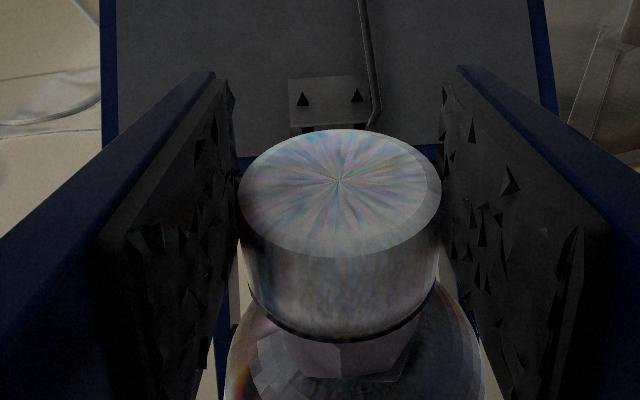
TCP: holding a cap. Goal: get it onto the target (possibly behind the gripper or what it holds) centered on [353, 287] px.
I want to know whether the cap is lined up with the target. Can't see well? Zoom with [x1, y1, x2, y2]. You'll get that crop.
[140, 10, 530, 400]
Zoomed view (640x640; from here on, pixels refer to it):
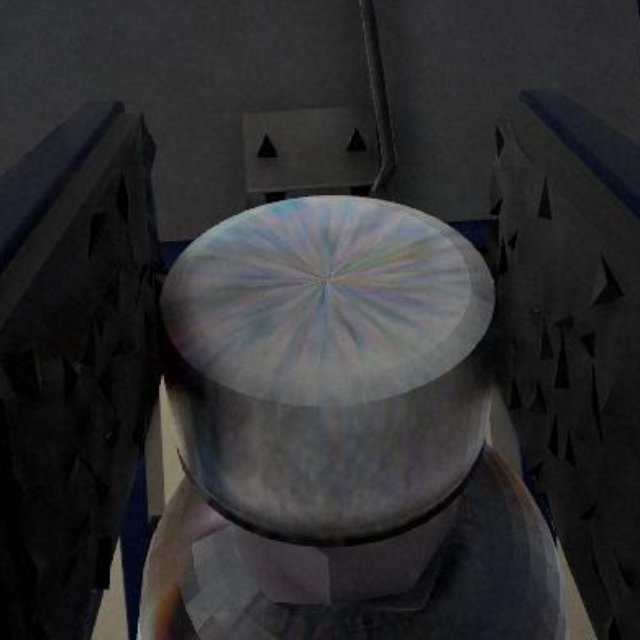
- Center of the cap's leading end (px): (329, 418)
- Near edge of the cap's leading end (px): (328, 547)
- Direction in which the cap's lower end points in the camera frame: [0.05, 0.76, 0.64]
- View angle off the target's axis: 30°
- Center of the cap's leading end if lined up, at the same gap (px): (350, 370)
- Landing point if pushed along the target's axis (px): (331, 500)
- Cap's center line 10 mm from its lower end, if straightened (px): (328, 363)

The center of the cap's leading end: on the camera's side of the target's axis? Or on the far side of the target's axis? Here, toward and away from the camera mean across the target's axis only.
Camera's side

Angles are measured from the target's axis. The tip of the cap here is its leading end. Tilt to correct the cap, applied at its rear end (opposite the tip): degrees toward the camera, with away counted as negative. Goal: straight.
11°

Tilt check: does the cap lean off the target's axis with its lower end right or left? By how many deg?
1° right
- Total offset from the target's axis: 6 mm
